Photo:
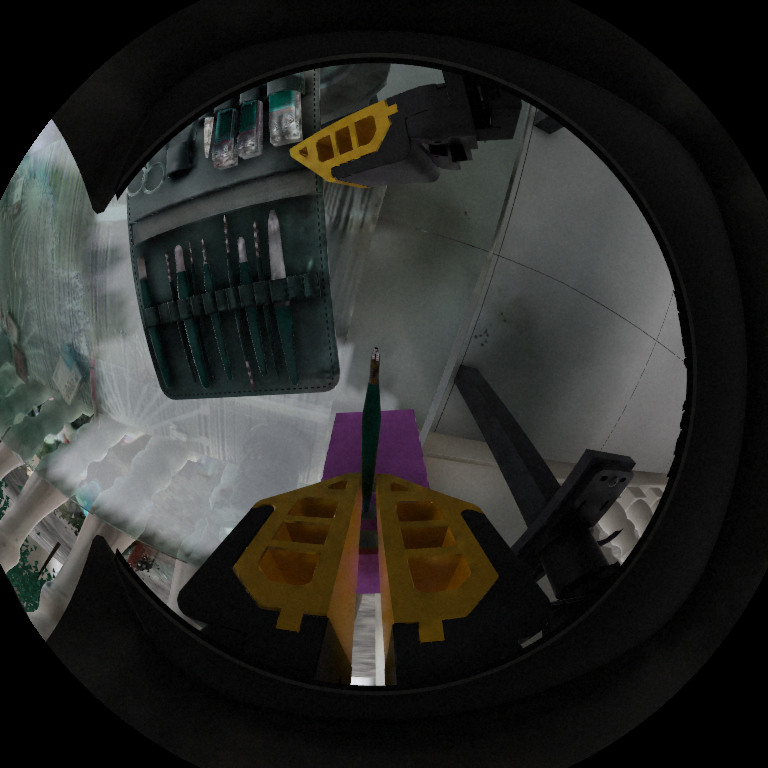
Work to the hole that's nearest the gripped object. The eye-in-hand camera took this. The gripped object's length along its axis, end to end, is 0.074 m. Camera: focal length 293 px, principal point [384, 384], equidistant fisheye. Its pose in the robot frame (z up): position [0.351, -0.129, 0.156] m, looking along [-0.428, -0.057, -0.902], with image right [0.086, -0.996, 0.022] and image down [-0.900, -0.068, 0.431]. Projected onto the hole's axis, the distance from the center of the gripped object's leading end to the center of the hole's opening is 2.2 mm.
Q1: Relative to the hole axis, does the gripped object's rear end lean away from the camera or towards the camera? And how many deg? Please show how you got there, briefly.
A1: Leading end at [365, 511]
50 mm back along its center line: [371, 426]
If it were straight, that would be at [351, 400]
The difference has a component of 22.7 px towards the camera
At about 1.85 px/mm, that's 22.7 / 1.85 = 12.3 mm
Its rear end leans asin(12.3 / 50) = 14° that way, so its leading end points away from the camera
=> towards, 14 degrees
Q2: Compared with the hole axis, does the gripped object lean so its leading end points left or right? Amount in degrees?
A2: left, 5 degrees
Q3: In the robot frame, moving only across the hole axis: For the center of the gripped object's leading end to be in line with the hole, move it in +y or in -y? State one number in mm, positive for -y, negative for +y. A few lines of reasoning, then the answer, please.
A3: Move right ≈ 0.4 mm, along [0.13, -0.98, -0.13]
Move away from the camera ≈ 1.8 mm, along [-0.02, 0.13, -0.99]
y: 0.4 × -0.98 + 1.8 × 0.13 = -0.2 mm
=> 0.2
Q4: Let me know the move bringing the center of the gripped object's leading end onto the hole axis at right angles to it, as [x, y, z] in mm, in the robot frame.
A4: [0.0, -0.2, -1.9]
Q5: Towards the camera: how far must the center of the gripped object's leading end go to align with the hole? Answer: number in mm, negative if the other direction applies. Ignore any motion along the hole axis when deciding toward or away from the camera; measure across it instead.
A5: -1.8
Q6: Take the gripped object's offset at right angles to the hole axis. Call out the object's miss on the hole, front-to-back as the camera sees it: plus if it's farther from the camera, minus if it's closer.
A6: -1.8 mm
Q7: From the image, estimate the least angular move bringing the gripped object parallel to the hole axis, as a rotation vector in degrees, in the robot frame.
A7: [-2, 13, 7]
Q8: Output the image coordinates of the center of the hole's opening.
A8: [367, 511]
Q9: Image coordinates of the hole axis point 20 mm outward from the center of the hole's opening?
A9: [362, 476]
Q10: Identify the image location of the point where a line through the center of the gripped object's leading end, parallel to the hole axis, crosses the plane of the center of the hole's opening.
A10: [366, 514]
